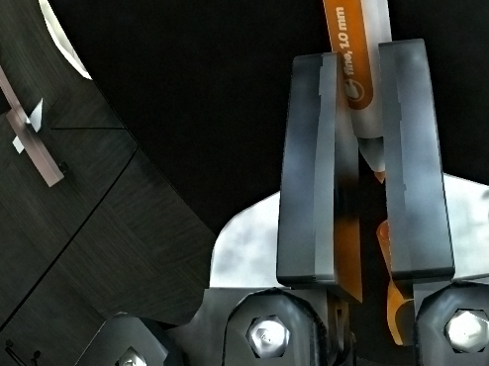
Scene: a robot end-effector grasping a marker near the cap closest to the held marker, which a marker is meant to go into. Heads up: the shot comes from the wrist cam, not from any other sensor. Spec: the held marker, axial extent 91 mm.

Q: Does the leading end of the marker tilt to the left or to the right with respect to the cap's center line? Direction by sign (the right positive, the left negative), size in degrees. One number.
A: -5

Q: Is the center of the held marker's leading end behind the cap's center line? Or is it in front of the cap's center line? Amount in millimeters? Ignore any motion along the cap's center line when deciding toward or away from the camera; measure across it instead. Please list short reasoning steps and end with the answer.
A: Leading end at (382, 184), cap at (396, 228)
Gap along the axis ≈ 16.0 mm
Pushed straight in, it lands at (397, 239)
Its miss has a component of 10.8 px toward the viewer
Scale that way ≈ 2.56 px/mm
Offset = 10.8 / 2.56 = 4.2 mm
Final answer: In front, 4.2 mm

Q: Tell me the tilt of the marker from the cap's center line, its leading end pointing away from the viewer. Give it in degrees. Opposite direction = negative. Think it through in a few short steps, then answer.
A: If it were straight, the marker would be seen about 59° from end-on
It's seen about 48° from end-on
Its rear end leans 59 - 48 = 11° toward the viewer, so its leading end points away from the viewer
Final answer: +11
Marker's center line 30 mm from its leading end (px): (363, 56)
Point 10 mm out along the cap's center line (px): (387, 195)
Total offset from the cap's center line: 4.3 mm
